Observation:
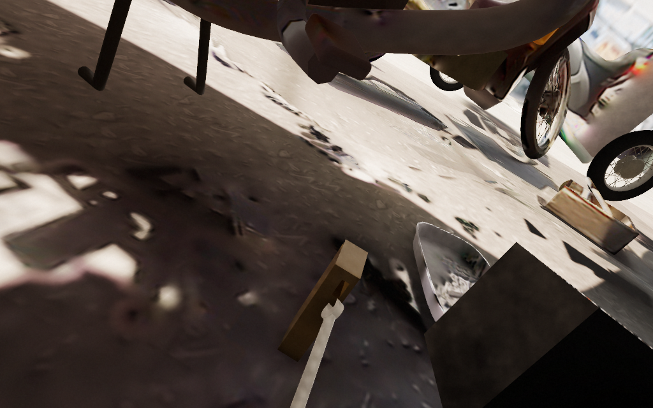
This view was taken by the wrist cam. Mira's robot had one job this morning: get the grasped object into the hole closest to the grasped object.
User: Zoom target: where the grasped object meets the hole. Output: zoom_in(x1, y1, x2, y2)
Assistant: zoom_in(290, 260, 400, 370)
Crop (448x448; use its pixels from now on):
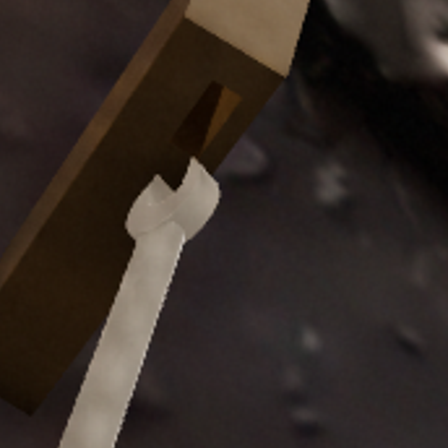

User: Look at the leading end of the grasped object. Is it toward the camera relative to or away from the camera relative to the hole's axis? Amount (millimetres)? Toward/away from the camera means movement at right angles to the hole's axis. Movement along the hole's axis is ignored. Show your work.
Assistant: Leading end at (184, 175), hole at (205, 119)
Gap along the axis ≈ 7.2 mm
Pushed straight in, it lands at (194, 147)
Its miss has a component of 29.6 px away from the camera
Scale that way ≈ 4.69 px/mm
Offset = 29.6 / 4.69 = 6.3 mm
Final answer: away, 6.3 mm

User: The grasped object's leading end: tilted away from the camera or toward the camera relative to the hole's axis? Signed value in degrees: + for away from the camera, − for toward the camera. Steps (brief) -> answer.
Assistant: If it were straight, the grasped object would be seen about 42° from end-on
It's seen about 42° from end-on
Its tail end leans 42 - 42 = 0°
Final answer: 0

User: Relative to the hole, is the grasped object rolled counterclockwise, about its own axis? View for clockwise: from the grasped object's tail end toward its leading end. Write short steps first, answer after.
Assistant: Across its leading end, its midline runs from (174, 164) to (193, 186)
Matched to the hole, that would run from (170, 167) to (197, 183)
So it's rolled about 23° clockwise
Final answer: no

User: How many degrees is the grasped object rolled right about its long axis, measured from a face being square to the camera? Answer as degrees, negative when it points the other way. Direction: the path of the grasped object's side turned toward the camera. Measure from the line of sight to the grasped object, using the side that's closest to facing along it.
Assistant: 35
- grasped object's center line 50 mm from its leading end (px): (93, 425)
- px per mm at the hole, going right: 6.1
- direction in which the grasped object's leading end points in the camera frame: [0.26, -0.39, 0.88]
